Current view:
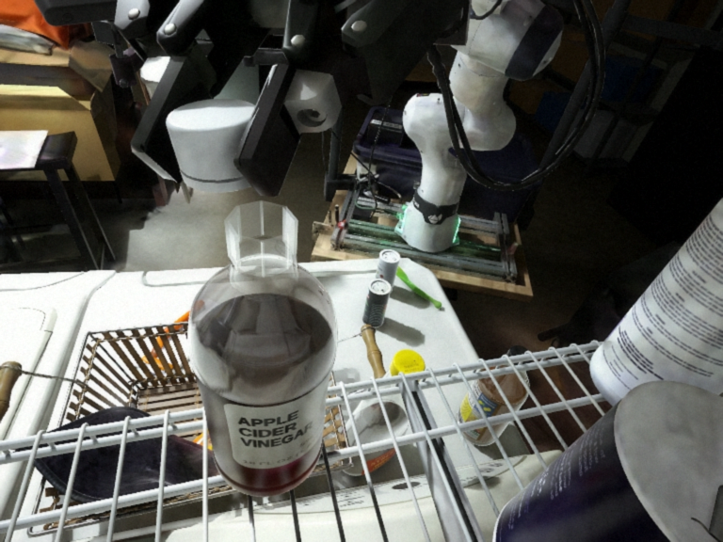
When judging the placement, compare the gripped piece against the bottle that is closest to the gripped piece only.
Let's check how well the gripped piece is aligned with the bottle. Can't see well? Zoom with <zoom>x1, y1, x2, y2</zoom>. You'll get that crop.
<zoom>150, 100, 370, 320</zoom>
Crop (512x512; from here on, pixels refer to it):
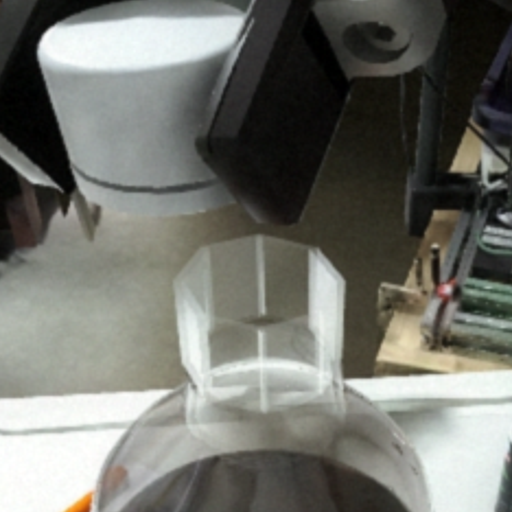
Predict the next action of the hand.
Tilt the gripped piece's upper end 6 degrees to the right and 3 degrees toward the viewer, pivoting on its leading end. Move the gripped piece 11 mm to the right and 9 mm toward the viewer. Then push it straight on.
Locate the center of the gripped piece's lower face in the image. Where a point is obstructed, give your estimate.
(182, 165)
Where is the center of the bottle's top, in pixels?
(260, 279)
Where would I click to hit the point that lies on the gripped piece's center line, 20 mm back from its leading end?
(154, 33)
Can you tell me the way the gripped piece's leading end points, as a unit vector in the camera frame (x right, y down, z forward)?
[-0.01, 0.76, 0.65]
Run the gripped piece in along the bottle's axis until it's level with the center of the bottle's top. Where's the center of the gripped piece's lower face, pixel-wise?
(190, 248)
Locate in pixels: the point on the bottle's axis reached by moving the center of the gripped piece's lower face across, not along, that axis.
(257, 195)
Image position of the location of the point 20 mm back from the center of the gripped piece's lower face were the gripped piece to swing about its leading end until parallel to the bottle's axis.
(170, 36)
